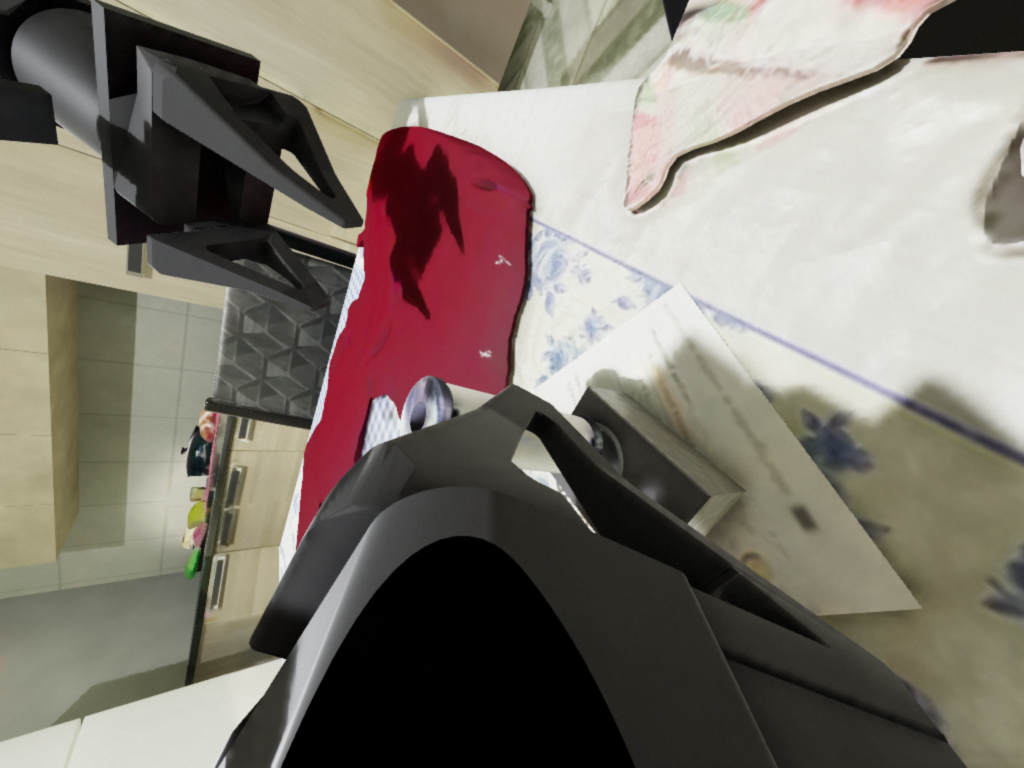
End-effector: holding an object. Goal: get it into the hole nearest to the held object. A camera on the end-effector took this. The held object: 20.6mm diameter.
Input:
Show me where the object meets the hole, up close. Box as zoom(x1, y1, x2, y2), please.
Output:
zoom(340, 290, 640, 590)
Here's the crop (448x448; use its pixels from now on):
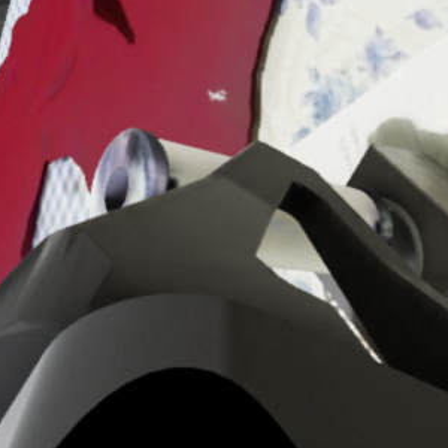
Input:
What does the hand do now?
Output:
Tilt the object's rear end 5.6° down in the image, pivoting on its leading end. Shift the object 4.6 mm down in the image and 2.9 mm closer to the camera. Then guide it straight in.
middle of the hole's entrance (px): (374, 253)
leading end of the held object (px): (356, 232)
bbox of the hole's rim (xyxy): [337, 204, 416, 305]
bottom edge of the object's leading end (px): (354, 279)
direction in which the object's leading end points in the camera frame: [0.76, 0.22, 0.61]
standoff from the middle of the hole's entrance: 2.4 mm
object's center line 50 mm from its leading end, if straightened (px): (159, 228)
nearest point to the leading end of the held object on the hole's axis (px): (367, 253)
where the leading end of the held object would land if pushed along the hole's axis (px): (363, 232)
